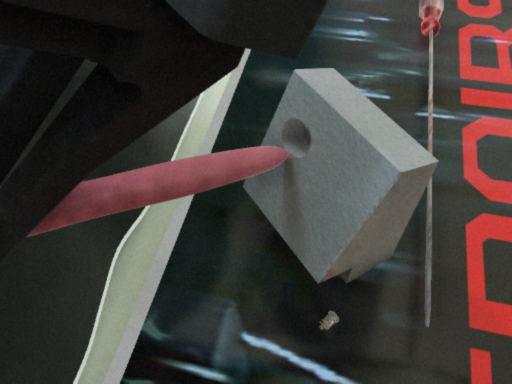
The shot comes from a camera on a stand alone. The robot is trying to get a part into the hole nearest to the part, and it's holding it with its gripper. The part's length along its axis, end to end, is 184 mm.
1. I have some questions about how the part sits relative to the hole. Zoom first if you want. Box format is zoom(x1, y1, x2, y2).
zoom(210, 80, 340, 210)
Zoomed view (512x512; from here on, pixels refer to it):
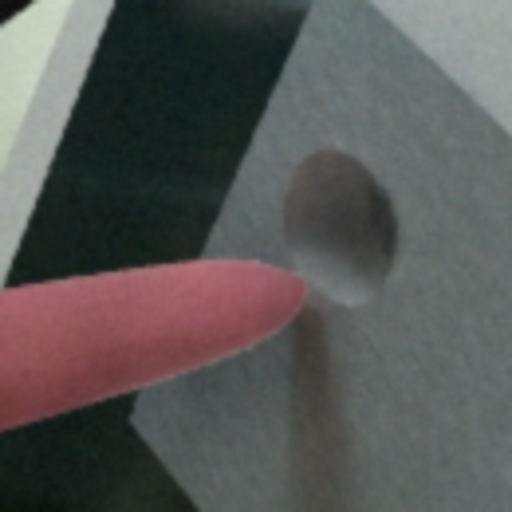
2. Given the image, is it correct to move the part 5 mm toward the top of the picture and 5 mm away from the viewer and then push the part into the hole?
Not yet. That move goes the wrong way. Tilt the part's rear end 2° toward the top of the picture and 2° toward the viewer, pivoting on its leading end. Shift the part 5 mm toward the top of the picture and 5 mm toward the viewer. Then slide it straight in.
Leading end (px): [298, 288]
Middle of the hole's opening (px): [338, 227]
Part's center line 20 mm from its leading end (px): [124, 330]
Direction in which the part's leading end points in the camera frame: [0.79, -0.23, 0.57]
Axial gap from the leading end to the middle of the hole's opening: 1 mm
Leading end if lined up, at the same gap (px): [327, 229]
